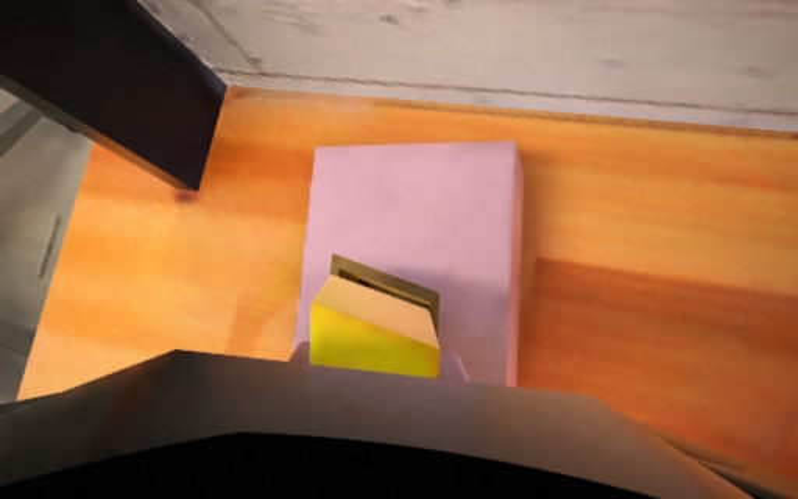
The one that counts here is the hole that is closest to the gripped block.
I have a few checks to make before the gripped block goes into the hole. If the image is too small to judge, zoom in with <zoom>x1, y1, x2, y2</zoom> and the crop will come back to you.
<zoom>220, 159, 560, 499</zoom>
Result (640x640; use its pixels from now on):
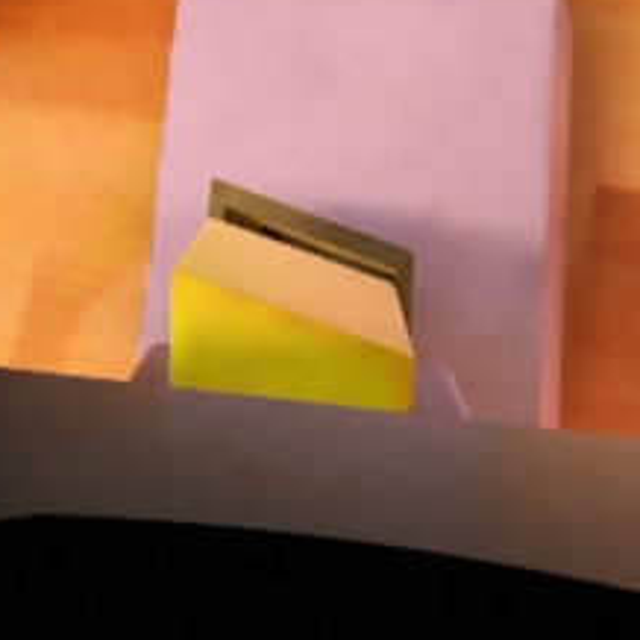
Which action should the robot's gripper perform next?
Tilt the gripped block's back end 16° up in the image and 19° away from the camera, pivoting on its leading end. Shift the gripped block 2.3 mm up in the image and 4.0 mm away from the camera. Then push it straight in.
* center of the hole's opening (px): x=297, y=365
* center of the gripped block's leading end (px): x=297, y=381
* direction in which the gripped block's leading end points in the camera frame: [-0.01, -0.11, 0.99]
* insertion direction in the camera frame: [0.27, 0.21, 0.94]
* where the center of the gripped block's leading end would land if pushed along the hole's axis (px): x=319, y=384
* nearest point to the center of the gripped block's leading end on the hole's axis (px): x=274, y=360
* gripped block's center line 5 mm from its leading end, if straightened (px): x=286, y=379
